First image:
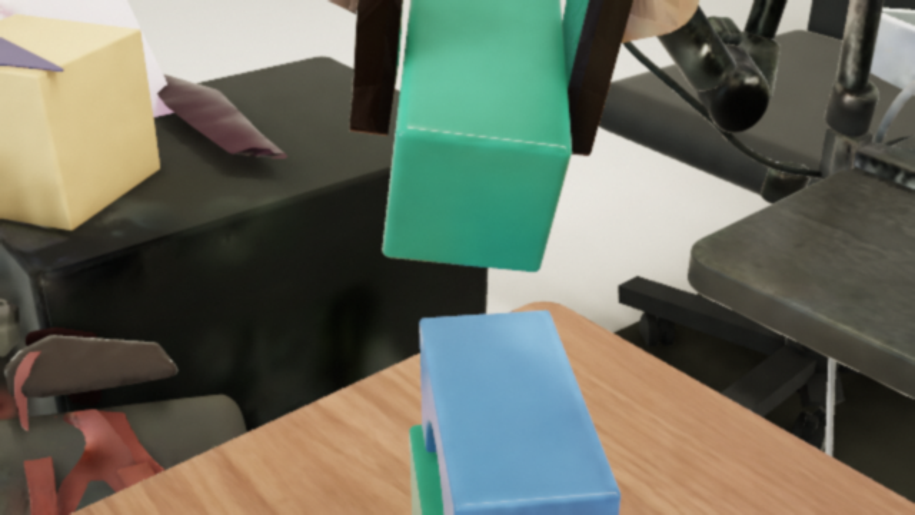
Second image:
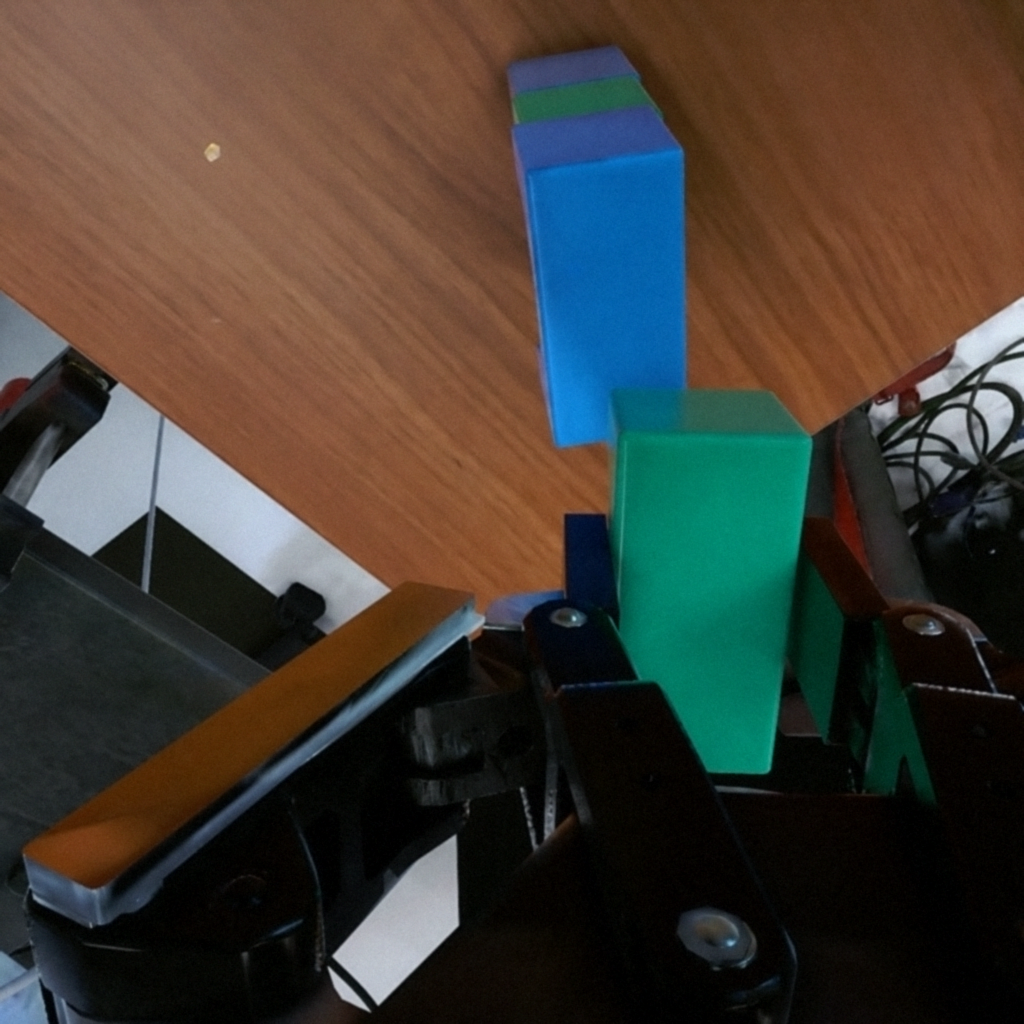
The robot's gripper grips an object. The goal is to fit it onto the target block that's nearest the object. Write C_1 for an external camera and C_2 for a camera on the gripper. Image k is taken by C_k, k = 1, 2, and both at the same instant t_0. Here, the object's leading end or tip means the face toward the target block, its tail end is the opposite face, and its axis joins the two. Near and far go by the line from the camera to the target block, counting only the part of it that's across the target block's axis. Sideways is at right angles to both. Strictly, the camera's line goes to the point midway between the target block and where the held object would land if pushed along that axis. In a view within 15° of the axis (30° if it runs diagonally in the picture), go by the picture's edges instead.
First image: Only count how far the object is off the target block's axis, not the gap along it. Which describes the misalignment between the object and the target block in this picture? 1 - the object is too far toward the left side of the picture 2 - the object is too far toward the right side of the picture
1
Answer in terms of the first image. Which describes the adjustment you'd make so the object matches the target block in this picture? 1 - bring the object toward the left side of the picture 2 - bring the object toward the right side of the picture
2
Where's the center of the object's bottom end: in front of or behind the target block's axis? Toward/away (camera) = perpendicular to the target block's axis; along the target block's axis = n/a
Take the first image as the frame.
behind
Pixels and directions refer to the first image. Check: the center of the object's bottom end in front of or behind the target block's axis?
behind
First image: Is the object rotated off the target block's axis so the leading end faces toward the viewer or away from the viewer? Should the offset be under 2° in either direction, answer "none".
away
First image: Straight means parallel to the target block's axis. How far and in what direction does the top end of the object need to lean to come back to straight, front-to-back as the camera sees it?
17° away from the camera
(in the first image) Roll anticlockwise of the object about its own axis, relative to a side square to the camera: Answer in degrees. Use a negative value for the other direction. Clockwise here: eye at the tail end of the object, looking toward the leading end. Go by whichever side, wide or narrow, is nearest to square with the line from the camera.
5
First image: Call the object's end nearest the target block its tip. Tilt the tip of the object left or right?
Right
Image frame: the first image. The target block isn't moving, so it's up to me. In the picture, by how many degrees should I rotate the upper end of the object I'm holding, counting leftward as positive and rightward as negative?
7°
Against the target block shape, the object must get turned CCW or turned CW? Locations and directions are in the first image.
CCW
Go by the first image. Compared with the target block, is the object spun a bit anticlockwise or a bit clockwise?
clockwise
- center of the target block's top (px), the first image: [508, 394]
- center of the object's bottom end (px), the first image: [464, 161]
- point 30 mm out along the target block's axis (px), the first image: [513, 257]
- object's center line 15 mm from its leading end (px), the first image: [474, 101]
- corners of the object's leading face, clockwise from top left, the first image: [402, 65], [532, 80], [540, 276], [381, 260]
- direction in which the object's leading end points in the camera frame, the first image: [-0.12, 0.69, 0.71]
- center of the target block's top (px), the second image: [613, 313]
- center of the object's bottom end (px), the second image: [678, 544]
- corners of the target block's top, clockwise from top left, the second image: [522, 170], [686, 146], [688, 431], [554, 450]
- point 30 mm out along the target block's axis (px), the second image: [642, 392]
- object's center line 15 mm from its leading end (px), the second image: [689, 578]
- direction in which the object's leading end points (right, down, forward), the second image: [0.04, -0.36, 0.93]
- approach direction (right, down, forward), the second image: [-0.08, -0.61, 0.79]
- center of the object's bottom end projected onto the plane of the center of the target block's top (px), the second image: [643, 438]
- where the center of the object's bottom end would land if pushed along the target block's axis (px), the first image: [463, 312]
